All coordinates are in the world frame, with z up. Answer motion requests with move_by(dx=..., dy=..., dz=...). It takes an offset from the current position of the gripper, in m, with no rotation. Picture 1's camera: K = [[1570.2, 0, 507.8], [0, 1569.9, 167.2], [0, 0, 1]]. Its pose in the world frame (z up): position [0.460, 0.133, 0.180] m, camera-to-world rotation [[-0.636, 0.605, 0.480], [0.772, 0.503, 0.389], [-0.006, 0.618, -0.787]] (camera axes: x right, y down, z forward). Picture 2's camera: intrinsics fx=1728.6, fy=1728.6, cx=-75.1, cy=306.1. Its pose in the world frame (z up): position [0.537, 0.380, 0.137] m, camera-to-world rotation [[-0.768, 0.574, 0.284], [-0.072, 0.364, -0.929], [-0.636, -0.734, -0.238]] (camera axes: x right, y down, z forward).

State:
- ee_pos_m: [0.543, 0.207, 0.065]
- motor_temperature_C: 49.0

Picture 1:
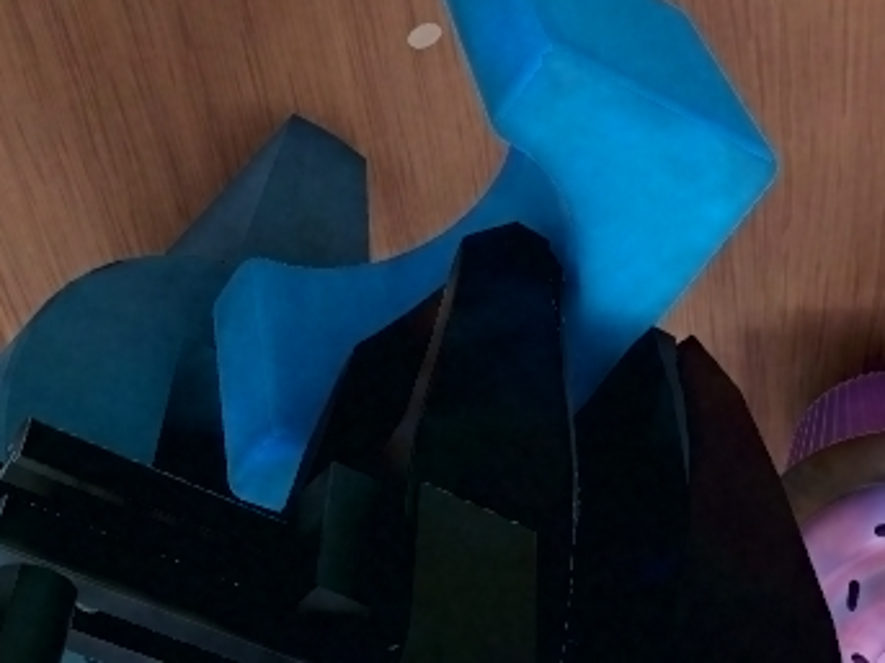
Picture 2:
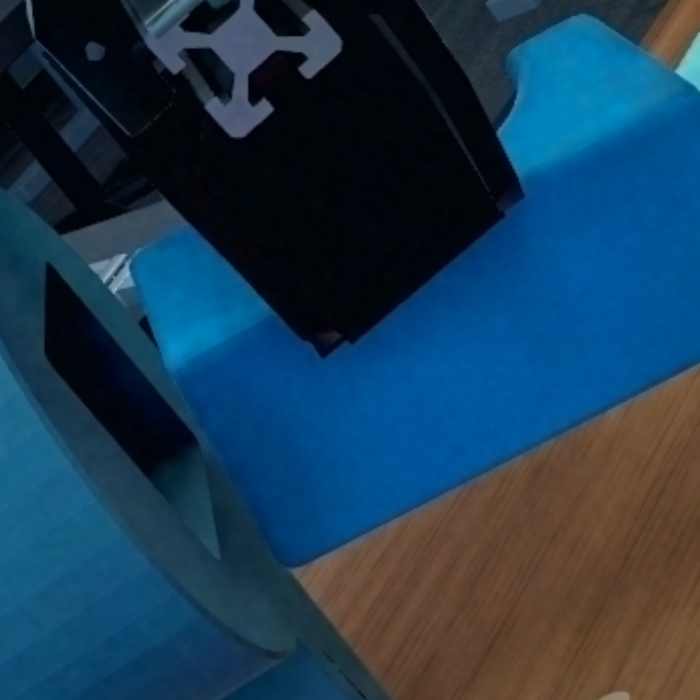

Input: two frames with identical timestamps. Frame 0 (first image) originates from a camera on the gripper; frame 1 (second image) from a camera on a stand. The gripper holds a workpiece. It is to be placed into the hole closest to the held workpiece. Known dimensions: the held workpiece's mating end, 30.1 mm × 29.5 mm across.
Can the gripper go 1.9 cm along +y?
move_by(dx=0.000, dy=0.019, dz=0.000)
